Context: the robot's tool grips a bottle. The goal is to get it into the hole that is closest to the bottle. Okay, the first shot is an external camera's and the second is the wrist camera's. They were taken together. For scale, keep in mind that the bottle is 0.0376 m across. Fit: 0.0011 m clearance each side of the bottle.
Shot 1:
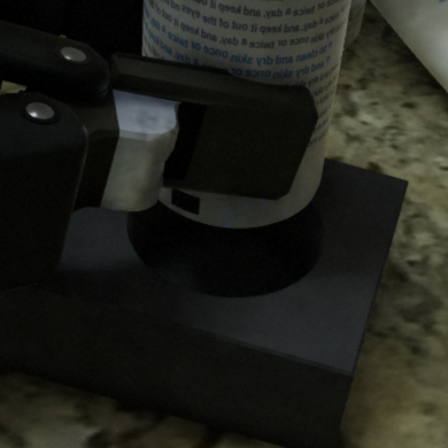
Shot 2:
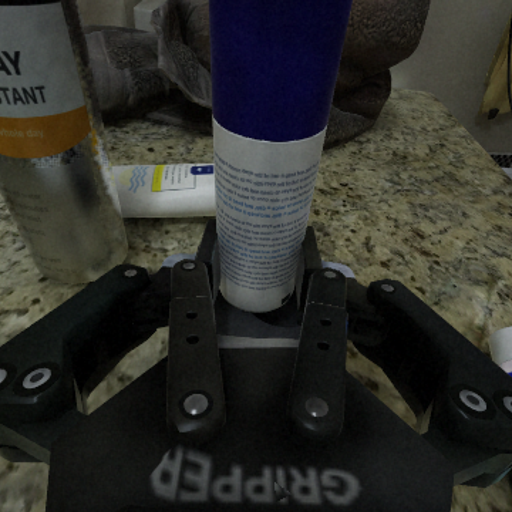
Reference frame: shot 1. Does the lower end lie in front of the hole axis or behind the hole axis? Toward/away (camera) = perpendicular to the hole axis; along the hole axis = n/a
Behind
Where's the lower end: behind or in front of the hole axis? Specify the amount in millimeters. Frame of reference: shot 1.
Behind, 13.6 mm
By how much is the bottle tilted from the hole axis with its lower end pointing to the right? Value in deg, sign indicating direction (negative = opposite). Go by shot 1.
1
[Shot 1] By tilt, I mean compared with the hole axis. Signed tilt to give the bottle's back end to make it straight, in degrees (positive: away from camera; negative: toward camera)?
-3°
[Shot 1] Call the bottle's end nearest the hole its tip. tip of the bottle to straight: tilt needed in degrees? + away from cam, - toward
+3°
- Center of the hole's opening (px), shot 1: (227,225)
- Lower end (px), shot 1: (230,178)
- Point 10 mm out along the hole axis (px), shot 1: (232,188)
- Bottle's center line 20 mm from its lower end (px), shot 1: (238,98)
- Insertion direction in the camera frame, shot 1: [-0.18, 0.70, 0.69]
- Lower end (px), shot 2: (256,286)
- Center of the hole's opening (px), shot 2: (281,294)
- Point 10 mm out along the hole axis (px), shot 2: (285,280)
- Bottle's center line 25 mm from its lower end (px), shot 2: (259,248)
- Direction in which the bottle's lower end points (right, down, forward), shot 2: [-0.06, 0.67, 0.74]
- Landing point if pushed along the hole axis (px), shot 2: (255,287)
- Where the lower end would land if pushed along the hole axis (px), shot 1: (229,182)
